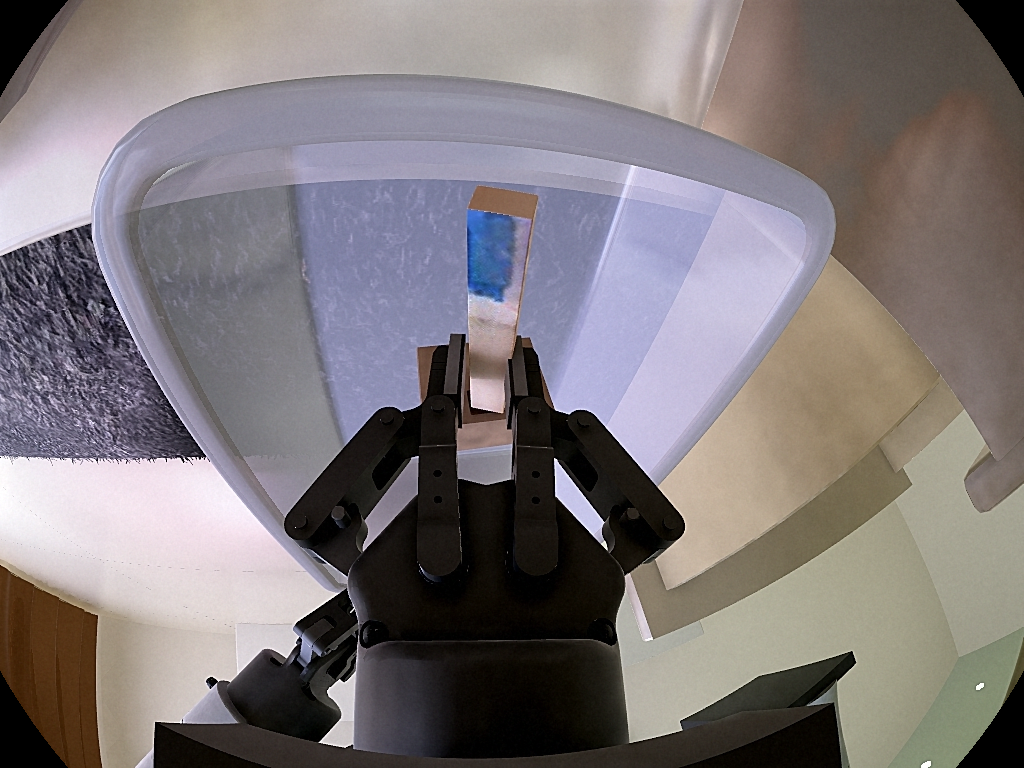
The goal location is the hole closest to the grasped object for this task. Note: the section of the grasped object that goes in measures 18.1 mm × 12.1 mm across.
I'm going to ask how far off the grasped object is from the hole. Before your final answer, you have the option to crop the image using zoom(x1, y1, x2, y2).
zoom(390, 290, 570, 470)
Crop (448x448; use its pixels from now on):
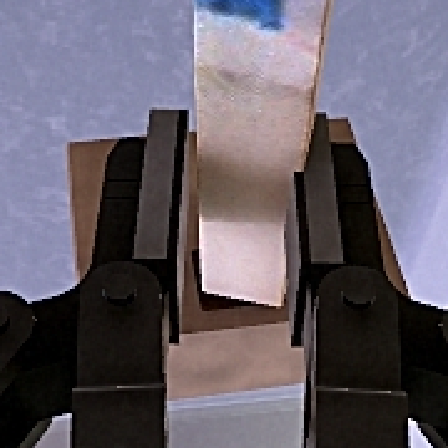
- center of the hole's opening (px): (247, 274)
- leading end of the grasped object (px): (246, 276)
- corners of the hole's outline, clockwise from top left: (190, 250), (291, 239), (306, 299), (201, 311)
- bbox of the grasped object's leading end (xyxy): [200, 244, 292, 308]
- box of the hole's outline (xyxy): [190, 239, 306, 311]
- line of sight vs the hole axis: 39°
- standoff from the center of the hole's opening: 3 mm
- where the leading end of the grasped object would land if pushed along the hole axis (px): (246, 284)

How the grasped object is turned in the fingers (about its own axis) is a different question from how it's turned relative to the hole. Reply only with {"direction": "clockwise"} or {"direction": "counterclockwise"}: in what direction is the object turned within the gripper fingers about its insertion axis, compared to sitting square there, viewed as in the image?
{"direction": "clockwise"}

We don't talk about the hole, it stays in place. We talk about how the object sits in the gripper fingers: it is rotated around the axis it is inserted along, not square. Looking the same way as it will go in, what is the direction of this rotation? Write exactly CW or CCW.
CW

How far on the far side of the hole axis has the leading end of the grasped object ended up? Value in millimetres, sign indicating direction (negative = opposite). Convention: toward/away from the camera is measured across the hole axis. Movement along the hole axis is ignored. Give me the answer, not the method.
-3

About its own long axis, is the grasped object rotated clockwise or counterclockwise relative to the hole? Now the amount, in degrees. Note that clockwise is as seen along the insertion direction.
21° clockwise

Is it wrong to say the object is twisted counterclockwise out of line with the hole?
Yes

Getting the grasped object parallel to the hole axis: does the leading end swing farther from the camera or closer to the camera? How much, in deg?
14° closer
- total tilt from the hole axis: 14°
